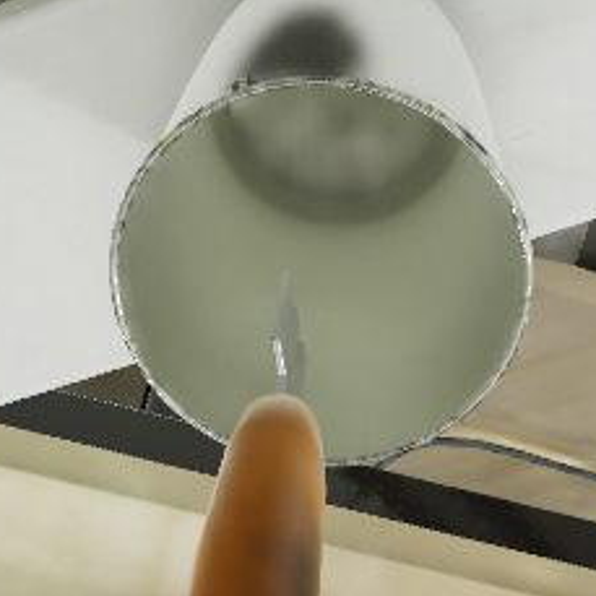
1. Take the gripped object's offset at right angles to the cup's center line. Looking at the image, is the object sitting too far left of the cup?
Yes

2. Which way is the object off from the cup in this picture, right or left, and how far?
Left, 3 mm

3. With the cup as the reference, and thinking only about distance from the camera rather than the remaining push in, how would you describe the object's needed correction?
Closer to the camera

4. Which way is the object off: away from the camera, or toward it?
away
